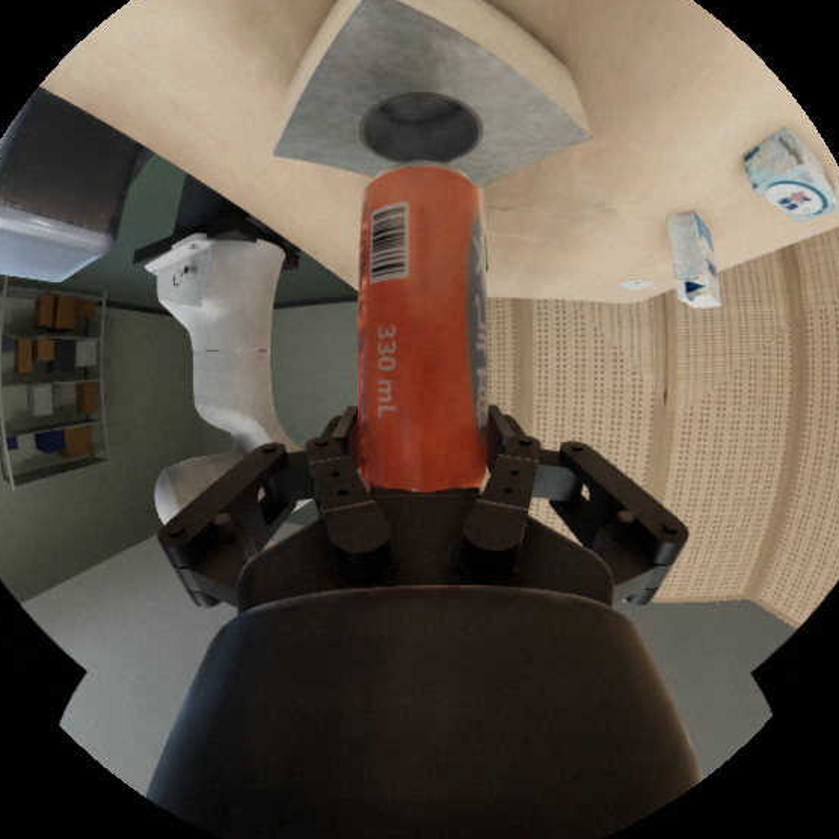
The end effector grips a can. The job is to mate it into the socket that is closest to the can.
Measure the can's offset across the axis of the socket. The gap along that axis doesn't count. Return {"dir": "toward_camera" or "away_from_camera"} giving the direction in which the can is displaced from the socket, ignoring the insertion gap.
{"dir": "away_from_camera"}
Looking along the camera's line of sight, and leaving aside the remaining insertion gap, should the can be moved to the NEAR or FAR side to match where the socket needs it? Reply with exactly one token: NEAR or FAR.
NEAR
